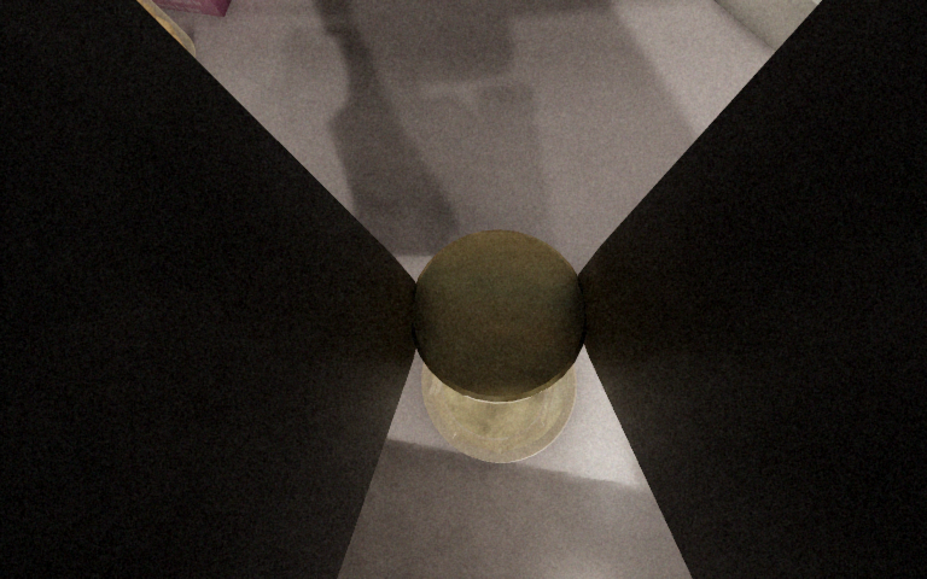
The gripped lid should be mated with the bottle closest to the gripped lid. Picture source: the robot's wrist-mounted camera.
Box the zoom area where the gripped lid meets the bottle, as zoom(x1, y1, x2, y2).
zoom(310, 150, 670, 510)
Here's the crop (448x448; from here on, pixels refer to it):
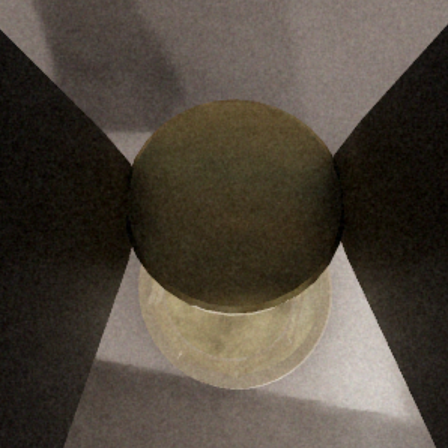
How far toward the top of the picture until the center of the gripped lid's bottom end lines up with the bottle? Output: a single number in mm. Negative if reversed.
-15.6
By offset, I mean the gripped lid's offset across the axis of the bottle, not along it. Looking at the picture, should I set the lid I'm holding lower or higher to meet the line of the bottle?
lower
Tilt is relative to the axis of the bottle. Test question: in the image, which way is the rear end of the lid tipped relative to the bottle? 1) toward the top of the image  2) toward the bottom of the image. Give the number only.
1
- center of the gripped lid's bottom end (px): [232, 211]
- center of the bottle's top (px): [226, 294]
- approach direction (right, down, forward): [0.14, 0.17, 0.98]
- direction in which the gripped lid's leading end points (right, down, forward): [0.08, 0.32, 0.94]
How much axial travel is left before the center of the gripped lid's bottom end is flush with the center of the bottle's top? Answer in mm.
Can't tell exactly from nearly end-on: about 7 to 18 mm. A look from the side would settle it.
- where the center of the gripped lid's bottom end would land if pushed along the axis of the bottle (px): [235, 215]
